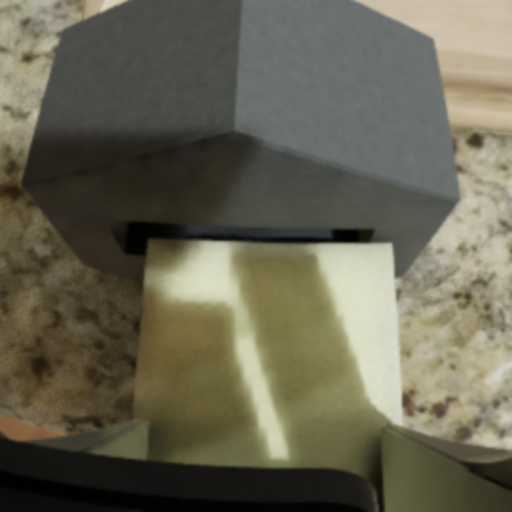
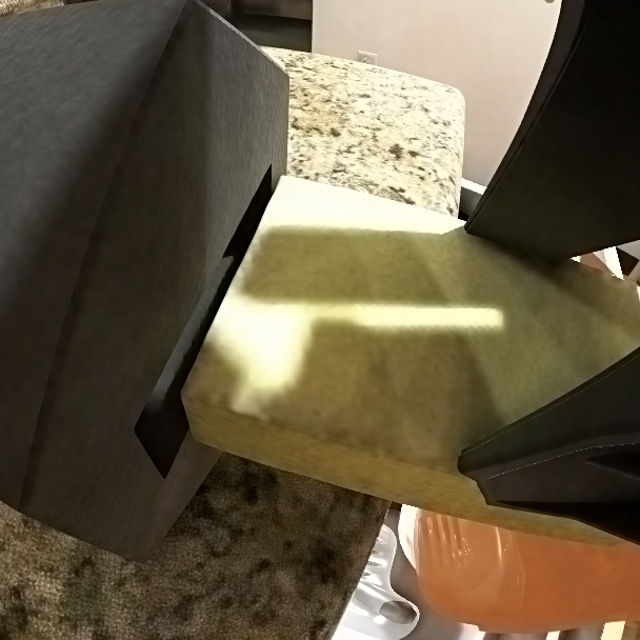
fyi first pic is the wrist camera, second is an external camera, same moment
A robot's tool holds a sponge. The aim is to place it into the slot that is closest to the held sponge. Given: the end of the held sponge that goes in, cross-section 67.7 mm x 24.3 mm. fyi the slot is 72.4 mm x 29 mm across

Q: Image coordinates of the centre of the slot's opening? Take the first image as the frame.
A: [240, 245]
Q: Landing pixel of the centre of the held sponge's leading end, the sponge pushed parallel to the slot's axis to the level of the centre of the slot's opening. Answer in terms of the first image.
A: [269, 251]
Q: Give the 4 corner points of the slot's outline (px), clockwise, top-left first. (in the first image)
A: [103, 219], [376, 228], [359, 262], [124, 254]
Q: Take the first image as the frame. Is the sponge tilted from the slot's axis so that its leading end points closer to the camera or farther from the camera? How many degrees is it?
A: 0°
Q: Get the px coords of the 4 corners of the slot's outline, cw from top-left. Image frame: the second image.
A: [271, 161], [269, 245], [164, 481], [132, 429]
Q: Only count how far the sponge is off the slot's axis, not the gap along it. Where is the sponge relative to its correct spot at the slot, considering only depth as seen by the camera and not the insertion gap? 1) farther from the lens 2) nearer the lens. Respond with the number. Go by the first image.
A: 1
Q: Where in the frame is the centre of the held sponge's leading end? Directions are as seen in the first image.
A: [269, 254]
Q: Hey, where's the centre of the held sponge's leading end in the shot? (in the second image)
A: [241, 293]
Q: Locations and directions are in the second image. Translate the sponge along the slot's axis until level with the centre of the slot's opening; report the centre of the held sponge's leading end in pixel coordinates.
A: [237, 292]
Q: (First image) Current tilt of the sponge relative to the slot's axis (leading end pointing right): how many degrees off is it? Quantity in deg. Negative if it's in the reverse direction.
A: 0
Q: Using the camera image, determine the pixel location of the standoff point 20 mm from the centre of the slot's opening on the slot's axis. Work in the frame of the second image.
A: [314, 331]
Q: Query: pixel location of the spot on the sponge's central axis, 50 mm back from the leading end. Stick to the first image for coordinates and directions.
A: [265, 427]
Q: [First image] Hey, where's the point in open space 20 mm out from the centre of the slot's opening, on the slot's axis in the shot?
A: [236, 313]
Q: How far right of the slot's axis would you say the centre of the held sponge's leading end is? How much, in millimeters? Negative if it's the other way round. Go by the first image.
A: 8.6
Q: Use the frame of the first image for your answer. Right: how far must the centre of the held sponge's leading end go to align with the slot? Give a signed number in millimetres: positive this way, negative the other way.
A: -8.6
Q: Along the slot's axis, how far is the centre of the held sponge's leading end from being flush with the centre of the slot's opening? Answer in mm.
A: 1.0 mm
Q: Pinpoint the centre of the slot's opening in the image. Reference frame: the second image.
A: [223, 307]
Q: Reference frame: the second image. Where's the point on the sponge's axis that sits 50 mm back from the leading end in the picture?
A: [447, 350]
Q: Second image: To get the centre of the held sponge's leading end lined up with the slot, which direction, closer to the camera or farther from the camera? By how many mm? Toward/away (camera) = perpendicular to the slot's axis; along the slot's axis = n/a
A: Closer, 9.0 mm
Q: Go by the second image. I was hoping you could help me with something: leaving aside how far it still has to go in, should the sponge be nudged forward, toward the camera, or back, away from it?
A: forward
